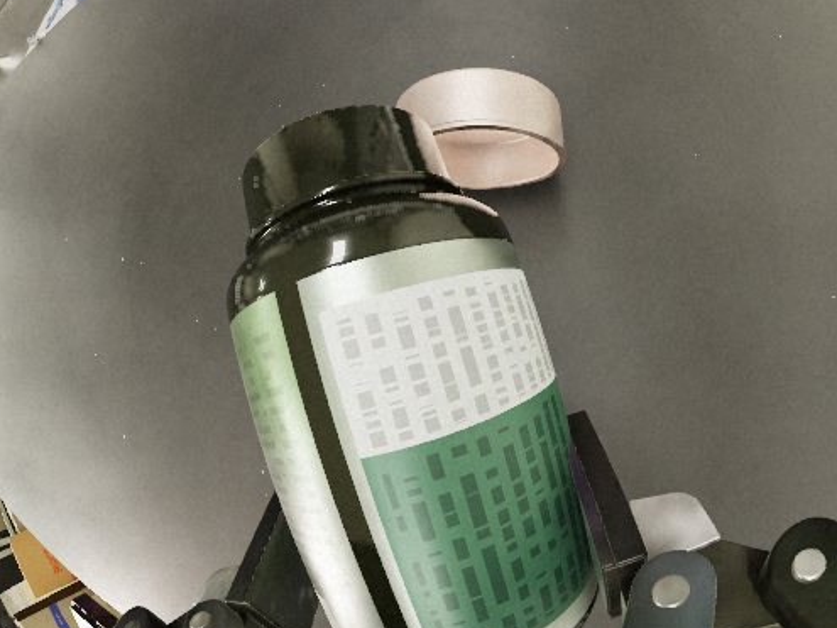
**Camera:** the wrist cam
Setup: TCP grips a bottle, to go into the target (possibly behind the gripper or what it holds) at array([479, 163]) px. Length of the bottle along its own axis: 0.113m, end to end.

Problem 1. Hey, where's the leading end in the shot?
[339, 167]

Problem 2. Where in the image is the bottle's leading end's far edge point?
[356, 202]

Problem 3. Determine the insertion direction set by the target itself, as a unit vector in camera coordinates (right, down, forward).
[0.02, -1.00, 0.03]

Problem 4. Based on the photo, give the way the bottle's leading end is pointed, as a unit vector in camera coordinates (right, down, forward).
[-0.28, -0.95, 0.15]

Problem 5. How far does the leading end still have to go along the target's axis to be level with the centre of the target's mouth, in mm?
10.9 mm

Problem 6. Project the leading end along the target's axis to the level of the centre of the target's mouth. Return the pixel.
[342, 127]

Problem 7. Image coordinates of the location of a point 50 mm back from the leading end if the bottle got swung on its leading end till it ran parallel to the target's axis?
[332, 375]

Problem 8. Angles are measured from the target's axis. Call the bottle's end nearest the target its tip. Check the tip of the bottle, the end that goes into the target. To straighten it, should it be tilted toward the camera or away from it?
Toward the camera

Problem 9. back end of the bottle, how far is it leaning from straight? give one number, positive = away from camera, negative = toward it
-7°

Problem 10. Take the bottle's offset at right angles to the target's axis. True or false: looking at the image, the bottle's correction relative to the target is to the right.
True

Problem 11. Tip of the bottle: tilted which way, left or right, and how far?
18° to the left

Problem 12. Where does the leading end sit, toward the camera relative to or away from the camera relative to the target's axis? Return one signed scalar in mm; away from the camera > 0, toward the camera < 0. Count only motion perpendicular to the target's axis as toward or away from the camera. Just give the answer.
-24.1

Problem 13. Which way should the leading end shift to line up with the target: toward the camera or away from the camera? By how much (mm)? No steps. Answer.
away, 24.1 mm

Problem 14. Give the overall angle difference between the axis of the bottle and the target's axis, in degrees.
19°
